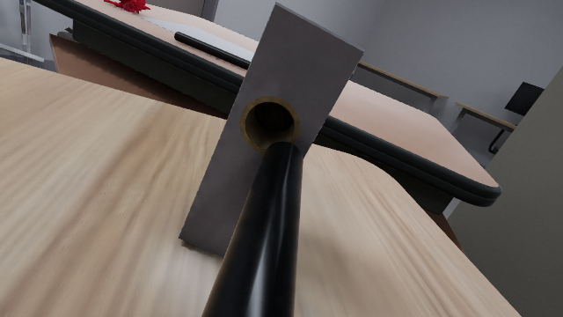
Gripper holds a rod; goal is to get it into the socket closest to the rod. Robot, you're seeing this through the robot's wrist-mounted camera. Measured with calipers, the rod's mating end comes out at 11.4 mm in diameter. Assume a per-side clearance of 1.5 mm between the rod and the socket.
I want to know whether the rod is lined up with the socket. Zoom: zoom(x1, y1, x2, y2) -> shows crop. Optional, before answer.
zoom(210, 80, 390, 260)
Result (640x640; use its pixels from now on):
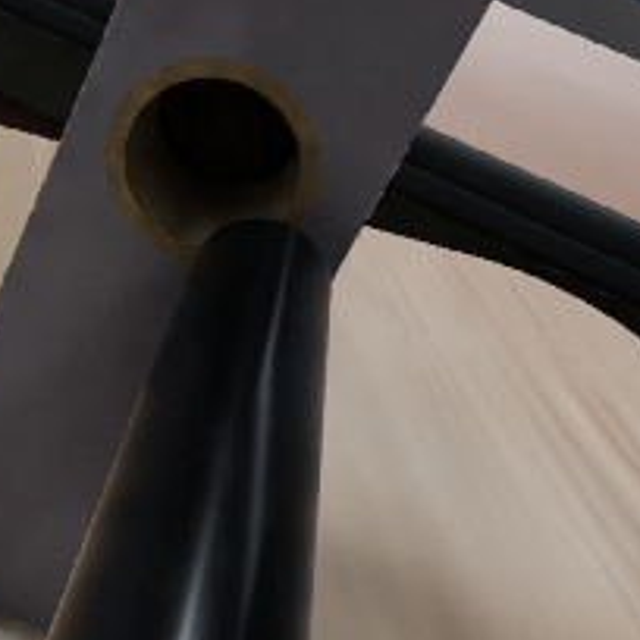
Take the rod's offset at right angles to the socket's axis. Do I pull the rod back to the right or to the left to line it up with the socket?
left
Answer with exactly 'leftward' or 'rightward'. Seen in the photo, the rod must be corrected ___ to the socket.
leftward
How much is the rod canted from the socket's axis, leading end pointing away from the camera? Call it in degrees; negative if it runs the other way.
-1
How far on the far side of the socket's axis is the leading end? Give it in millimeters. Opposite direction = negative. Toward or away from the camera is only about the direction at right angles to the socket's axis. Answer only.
6.6
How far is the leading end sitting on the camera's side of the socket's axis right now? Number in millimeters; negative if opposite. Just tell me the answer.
-6.6
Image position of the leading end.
[261, 279]
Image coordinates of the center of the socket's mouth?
[211, 165]
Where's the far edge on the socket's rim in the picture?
[190, 244]
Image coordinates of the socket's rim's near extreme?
[234, 80]
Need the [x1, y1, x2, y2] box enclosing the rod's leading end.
[191, 212, 332, 342]
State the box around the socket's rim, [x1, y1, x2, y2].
[124, 77, 300, 248]
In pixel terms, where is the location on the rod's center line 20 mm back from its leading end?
[232, 409]
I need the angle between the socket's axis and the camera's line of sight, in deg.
19
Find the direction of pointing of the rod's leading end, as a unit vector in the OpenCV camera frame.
[0.10, -0.41, 0.91]
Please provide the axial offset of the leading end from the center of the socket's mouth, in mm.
4.2
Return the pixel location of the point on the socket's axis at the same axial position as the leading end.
[204, 182]
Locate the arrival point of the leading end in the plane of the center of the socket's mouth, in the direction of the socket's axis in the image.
[265, 259]
